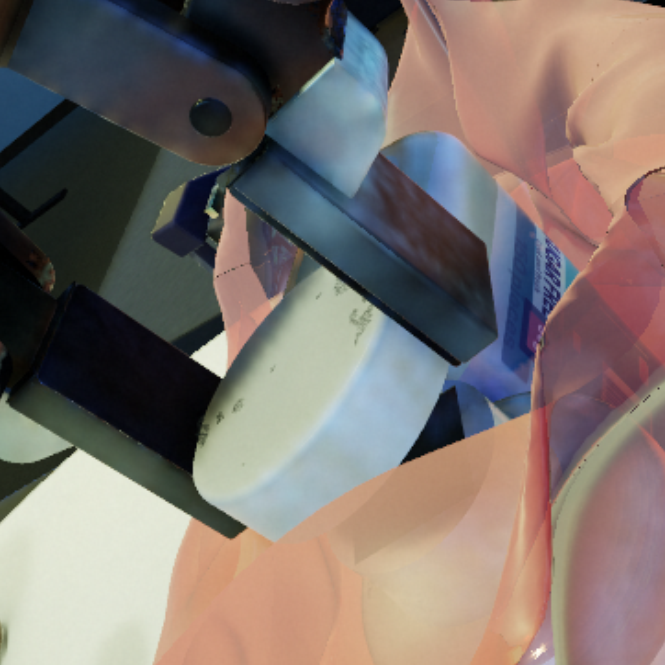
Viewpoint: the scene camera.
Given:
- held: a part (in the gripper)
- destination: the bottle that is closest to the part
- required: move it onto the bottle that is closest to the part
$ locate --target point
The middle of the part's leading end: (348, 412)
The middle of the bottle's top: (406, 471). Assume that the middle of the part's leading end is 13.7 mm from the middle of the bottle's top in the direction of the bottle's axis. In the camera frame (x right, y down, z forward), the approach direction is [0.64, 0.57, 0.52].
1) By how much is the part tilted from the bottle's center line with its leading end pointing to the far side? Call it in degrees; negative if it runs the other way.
-7
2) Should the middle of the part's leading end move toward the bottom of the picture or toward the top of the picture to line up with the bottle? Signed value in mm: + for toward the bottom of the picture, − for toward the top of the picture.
+1.6
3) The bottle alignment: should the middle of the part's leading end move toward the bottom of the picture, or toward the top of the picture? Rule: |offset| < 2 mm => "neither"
neither
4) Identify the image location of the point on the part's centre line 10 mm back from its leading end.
(292, 372)
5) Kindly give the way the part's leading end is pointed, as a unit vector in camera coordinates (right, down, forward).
[0.71, 0.57, 0.41]
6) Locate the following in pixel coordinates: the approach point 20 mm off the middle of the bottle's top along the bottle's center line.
(310, 398)
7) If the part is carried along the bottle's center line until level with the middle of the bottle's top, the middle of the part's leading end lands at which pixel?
(411, 461)
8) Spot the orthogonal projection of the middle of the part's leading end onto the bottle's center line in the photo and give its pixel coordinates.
(342, 422)
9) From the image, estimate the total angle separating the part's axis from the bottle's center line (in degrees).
7
